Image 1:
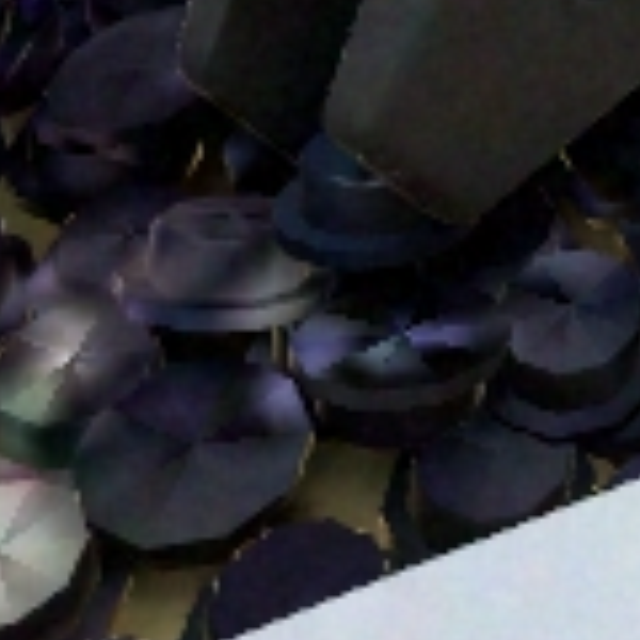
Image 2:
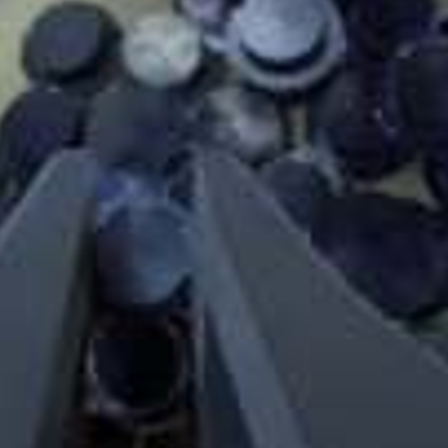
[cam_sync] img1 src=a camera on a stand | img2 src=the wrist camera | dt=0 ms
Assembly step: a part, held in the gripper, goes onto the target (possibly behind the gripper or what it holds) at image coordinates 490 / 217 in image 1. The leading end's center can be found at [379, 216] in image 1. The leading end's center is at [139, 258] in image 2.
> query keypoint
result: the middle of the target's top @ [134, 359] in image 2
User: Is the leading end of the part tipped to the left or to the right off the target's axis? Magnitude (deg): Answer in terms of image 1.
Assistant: 3° right
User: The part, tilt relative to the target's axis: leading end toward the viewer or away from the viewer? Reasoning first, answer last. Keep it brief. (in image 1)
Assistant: Leading end at [379, 216]
10 mm back along its center line: [379, 74]
If it were straight, that would be at [384, 100]
The difference has a component of 31.4 px away from the viewer
At about 10.82 px/mm, that's 31.4 / 10.82 = 2.9 mm
Its tail end leans asin(2.9 / 10) = 17° that way, so its leading end points toward the viewer
So: Toward
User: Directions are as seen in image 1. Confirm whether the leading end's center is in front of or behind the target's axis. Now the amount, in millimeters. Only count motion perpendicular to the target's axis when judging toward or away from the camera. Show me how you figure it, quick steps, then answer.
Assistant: Image 1: leading end at [379, 216], target at [490, 217]
Image 2: leading end at [139, 258], target at [134, 359]
Let g be the gap along the axis, d the offset away from image 1's camera, and s the offset to the right in image 1
s ≈ -7.3 mm
In image 1 it looks 0.1 mm out along the axis: 0.69 g + 0.72 d + 0.03 s = 0.1
In image 2 it looks 5.7 mm out along the axis: 0.26 g - 0.96 d + 0.13 s = 5.7
Solving: g = 6.0 mm, d = -5.3 mm
So: 5.3 mm in front
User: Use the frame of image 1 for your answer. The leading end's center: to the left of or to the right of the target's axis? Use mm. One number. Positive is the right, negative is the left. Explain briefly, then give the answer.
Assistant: Leading end at [379, 216], target at [490, 217]
Gap along the axis ≈ 5.9 mm
Pushed straight on, it lands at [376, 280]
Its miss has a component of 110.3 px to the left
Scale that way ≈ 15.06 px/mm
Offset = 110.3 / 15.06 = 7.3 mm
So: -7.3
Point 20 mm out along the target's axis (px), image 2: [87, 319]
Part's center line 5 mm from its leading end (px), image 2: [141, 254]
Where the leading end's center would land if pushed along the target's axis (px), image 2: [151, 271]
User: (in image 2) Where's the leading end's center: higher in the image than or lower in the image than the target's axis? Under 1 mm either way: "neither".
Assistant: Higher
